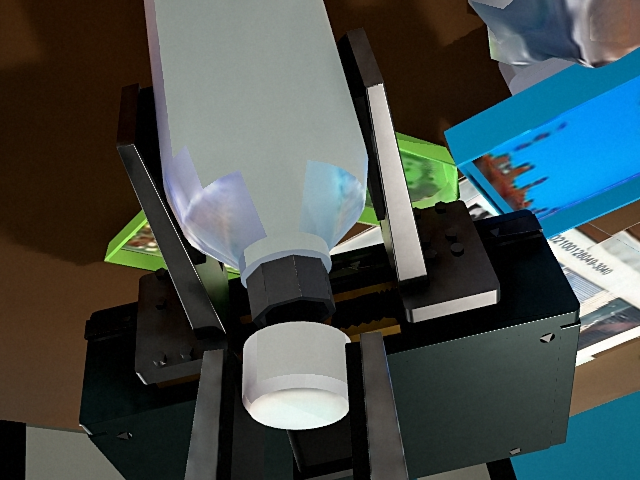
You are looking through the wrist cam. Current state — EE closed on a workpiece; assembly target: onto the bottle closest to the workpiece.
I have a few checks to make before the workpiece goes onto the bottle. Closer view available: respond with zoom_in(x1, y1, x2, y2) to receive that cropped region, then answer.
zoom_in(240, 280, 400, 440)
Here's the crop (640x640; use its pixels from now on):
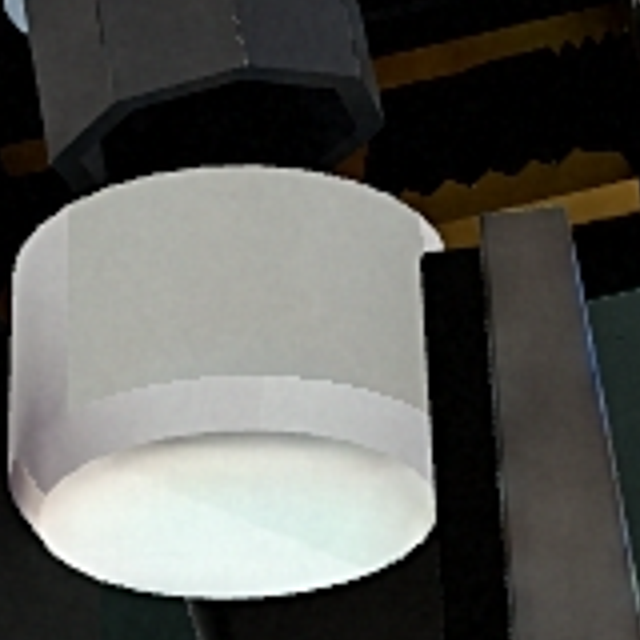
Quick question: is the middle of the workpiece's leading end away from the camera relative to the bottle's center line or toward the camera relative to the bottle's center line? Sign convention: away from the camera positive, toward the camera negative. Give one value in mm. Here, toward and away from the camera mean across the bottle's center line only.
5
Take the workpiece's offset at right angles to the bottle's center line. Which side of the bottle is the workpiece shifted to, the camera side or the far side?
The far side, 5 mm.
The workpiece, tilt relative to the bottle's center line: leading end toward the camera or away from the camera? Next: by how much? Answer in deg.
Away, 8°
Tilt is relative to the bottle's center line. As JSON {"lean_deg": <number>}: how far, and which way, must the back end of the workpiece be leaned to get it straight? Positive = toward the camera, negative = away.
{"lean_deg": -8}
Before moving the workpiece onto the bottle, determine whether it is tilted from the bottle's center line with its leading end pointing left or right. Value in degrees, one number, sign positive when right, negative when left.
8
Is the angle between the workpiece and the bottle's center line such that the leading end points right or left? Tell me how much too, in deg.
Right, 8°
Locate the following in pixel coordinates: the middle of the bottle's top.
(219, 144)
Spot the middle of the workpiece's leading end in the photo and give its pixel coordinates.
(231, 278)
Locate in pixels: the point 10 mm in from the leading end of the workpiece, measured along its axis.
(236, 461)
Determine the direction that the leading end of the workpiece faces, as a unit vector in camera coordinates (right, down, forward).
[-0.04, -0.79, 0.61]
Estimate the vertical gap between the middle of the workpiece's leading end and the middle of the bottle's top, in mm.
5 mm
